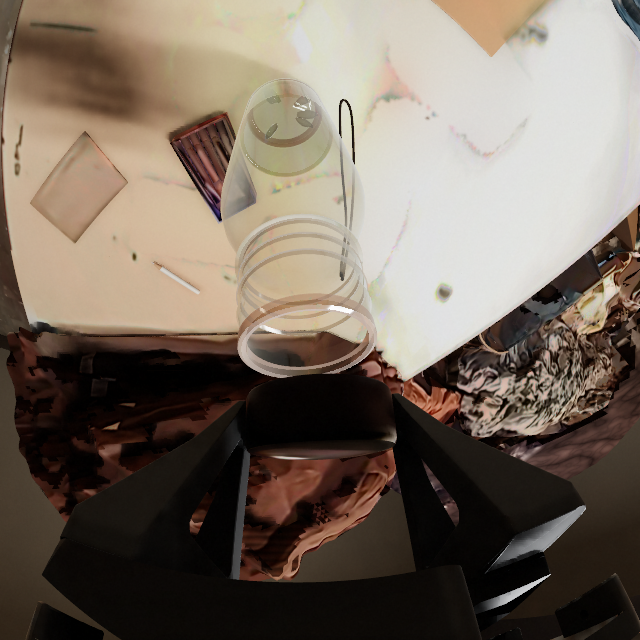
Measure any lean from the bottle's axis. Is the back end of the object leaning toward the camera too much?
No
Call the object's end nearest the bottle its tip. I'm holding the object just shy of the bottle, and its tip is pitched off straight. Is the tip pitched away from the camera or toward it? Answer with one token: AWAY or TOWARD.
TOWARD
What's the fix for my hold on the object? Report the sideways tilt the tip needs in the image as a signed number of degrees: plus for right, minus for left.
-4.2°
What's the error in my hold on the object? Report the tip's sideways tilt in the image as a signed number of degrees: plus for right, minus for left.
4.2°
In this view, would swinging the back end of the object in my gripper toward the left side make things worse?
Yes
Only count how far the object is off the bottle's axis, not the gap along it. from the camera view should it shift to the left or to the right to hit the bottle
to the left
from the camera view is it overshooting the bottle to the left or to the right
to the right
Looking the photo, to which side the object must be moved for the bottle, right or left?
Left
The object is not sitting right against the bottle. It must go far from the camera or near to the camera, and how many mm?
Near to the camera, by 21 mm.
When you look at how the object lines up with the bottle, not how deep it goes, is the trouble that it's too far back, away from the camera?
Yes
